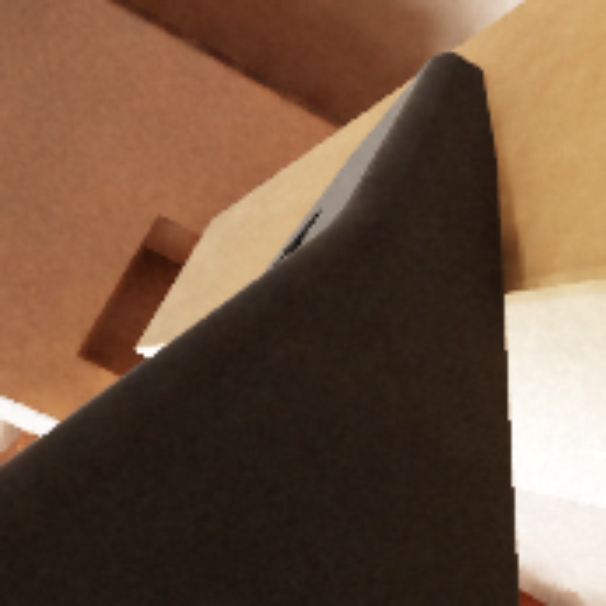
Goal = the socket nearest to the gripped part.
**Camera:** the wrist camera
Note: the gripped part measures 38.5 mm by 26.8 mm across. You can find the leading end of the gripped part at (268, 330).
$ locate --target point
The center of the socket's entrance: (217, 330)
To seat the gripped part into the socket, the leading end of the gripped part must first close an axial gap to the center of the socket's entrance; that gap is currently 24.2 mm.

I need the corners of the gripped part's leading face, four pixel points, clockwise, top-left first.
(213, 217), (389, 313), (323, 444), (133, 350)
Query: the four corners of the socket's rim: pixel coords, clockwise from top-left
(158, 213), (343, 307), (277, 448), (75, 355)
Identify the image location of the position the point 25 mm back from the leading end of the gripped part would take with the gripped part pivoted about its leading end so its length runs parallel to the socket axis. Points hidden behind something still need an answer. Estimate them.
(307, 308)
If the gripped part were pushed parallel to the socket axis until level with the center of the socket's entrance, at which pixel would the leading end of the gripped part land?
(237, 348)
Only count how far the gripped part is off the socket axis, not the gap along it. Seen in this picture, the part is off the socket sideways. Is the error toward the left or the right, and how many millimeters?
Toward the right, 4.4 mm
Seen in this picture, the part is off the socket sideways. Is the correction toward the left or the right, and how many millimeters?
Toward the left, 4.4 mm
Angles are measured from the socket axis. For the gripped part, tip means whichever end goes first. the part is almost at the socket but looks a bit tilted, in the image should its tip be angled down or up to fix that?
its tip should be angled down.
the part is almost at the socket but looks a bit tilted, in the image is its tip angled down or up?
its tip is angled up.
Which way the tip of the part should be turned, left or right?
It should be turned to the left.
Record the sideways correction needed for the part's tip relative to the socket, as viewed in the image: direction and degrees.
Left, 2°
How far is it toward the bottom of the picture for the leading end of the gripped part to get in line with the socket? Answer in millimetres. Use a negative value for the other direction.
-3.3
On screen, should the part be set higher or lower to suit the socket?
higher
